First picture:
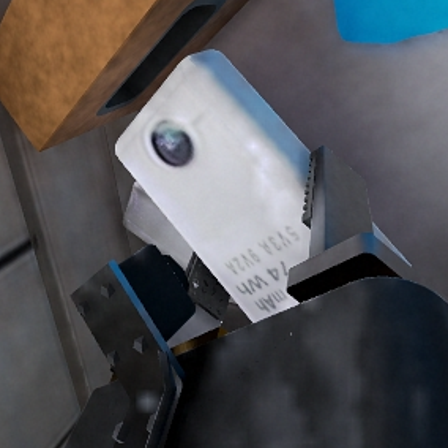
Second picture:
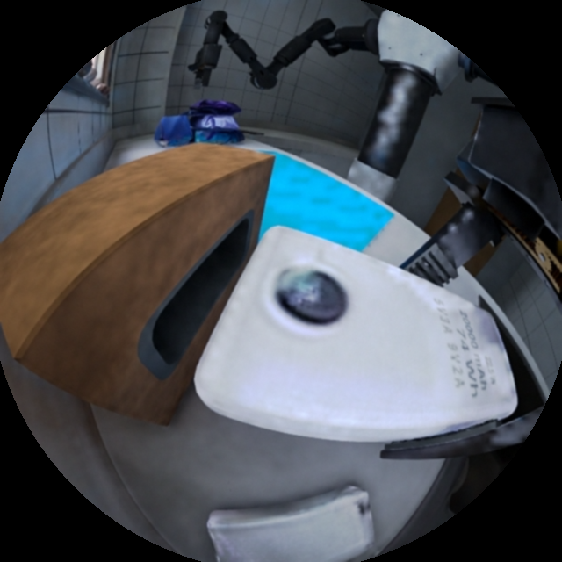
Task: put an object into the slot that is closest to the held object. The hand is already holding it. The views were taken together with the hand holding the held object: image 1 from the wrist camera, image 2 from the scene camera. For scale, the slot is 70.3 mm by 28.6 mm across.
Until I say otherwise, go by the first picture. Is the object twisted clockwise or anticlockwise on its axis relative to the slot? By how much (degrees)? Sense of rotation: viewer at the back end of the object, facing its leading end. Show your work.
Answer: Across its leading end, its midline runs from (125,137) to (197,49)
Matched to the slot, that would run from (124,137) to (198,49)
So it's rolled about 1° anticlockwise
=> anticlockwise, 1°
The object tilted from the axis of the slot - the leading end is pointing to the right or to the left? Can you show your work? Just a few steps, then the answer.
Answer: Leading end at (157,98)
50 mm back along its center line: (229,182)
If it were straight, that would be at (225,185)
The difference has a component of 5.7 px to the right
At about 2.24 px/mm, that's 5.7 / 2.24 = 2.5 mm
Its back end leans asin(2.5 / 50) = 3° that way, so its leading end points to the left
=> left
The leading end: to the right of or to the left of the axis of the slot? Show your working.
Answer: Leading end at (157,98), slot at (158,60)
Gap along the axis ≈ 13.9 mm
Pushed straight in, it lands at (139,74)
Its miss has a component of 23.2 px to the left
Scale that way ≈ 2.17 px/mm
Offset = 23.2 / 2.17 = 10.7 mm
=> left
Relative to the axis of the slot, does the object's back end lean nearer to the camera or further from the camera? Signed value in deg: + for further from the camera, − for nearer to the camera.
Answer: -2
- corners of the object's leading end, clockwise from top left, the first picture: (183,53), (210,45), (138,130), (111,144)
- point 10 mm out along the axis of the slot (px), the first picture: (171,77)
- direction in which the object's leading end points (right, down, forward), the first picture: [-0.65, -0.76, 0.11]
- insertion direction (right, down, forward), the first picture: [-0.61, -0.79, 0.07]
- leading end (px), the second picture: (235,299)
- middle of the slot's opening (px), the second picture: (212,281)
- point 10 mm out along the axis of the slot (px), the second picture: (234,290)
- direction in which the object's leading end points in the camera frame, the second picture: [-0.95, -0.30, 0.00]
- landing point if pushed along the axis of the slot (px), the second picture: (199,285)
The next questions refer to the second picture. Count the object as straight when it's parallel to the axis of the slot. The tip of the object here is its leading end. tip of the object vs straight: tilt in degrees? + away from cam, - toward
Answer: -2°
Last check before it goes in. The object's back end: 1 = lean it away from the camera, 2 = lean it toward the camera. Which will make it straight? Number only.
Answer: 2
